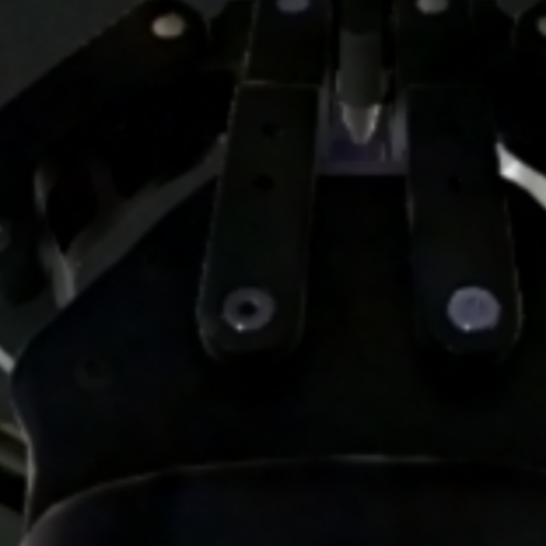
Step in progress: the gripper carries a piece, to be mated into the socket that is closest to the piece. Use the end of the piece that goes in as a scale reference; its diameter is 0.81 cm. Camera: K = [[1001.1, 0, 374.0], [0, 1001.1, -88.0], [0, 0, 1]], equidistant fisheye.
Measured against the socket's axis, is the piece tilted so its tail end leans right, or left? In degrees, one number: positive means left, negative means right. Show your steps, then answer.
Leading end at (360,138)
30 mm back along its center line: (360,53)
If it were straight, that would be at (361,34)
The difference has a component of 1.3 px left
At about 4.48 px/mm, that's 1.3 / 4.48 = 0.3 mm
Its tail end leans asin(0.3 / 30) = 1° that way, so its leading end points right
So: 1
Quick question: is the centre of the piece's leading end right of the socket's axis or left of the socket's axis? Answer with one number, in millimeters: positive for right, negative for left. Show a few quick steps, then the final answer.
Leading end at (360,138), socket at (346,150)
Gap along the axis ≈ 1.5 mm
Pushed straight in, it lands at (360,143)
Its miss has a component of 13.7 px right
Scale that way ≈ 4.14 px/mm
Offset = 13.7 / 4.14 = 3.3 mm
So: 3.3
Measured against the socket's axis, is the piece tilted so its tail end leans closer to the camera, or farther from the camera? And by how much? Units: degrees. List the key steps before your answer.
If it were straight, the piece would be seen about 52° from end-on
It's seen about 39° from end-on
Its tail end leans 52 - 39 = 13° closer to the camera, so its leading end points farther from the camera
So: closer, 13°
